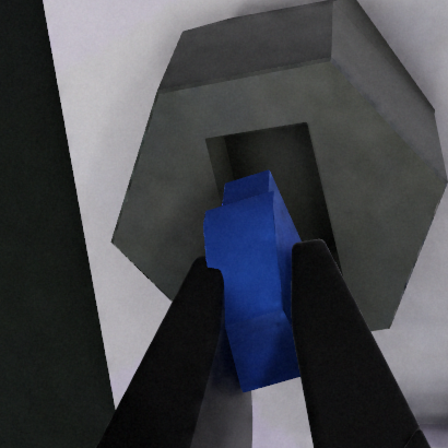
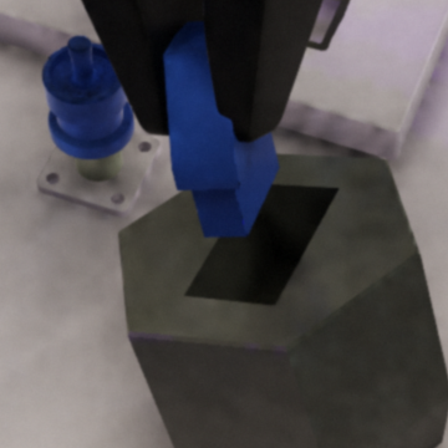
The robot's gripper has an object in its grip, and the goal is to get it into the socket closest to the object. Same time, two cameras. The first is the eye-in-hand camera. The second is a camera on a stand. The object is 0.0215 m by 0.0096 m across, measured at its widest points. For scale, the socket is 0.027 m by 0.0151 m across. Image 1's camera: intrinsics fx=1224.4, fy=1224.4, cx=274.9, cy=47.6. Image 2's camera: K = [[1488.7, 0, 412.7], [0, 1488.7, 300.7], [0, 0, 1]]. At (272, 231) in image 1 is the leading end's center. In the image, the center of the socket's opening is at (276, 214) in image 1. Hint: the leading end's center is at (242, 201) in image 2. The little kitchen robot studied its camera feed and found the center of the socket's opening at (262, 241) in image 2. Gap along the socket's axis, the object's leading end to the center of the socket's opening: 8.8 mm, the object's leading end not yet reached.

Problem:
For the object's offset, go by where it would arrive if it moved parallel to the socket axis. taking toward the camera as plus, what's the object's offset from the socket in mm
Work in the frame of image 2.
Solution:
+1.2 mm
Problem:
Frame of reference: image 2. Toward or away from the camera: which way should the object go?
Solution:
Away from the camera
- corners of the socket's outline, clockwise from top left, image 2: (251, 183), (339, 188), (275, 305), (181, 297)
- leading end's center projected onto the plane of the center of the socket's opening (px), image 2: (257, 247)
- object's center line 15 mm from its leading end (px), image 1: (267, 294)
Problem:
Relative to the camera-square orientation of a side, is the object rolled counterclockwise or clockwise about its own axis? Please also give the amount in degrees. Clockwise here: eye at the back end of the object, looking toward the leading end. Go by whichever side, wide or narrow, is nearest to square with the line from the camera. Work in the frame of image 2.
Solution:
22° clockwise
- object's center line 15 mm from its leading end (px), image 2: (220, 110)
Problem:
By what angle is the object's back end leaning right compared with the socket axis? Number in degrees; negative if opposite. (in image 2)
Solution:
3
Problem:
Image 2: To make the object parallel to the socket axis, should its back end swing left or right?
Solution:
left
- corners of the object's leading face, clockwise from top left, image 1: (224, 183), (269, 168), (318, 278), (274, 291)
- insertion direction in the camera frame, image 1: [0.05, -0.30, 0.95]
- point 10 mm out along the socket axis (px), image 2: (246, 188)
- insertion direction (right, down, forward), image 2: [0.18, 0.74, 0.65]
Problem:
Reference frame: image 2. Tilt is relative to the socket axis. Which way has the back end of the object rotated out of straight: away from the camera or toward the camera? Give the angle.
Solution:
Away from the camera, 5°
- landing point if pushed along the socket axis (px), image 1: (275, 204)
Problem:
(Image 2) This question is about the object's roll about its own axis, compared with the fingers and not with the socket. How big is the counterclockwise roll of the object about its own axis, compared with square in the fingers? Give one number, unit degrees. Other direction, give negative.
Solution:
10
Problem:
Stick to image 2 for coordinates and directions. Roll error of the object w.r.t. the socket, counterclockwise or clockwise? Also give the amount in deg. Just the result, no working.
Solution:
9° counterclockwise
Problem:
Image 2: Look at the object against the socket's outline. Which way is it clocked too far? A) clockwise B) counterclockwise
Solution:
B
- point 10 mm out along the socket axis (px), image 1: (272, 245)
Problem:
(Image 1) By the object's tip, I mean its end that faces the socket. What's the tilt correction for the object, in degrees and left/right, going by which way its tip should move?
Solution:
2° right
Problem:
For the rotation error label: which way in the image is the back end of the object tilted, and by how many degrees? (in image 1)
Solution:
Right, 2°
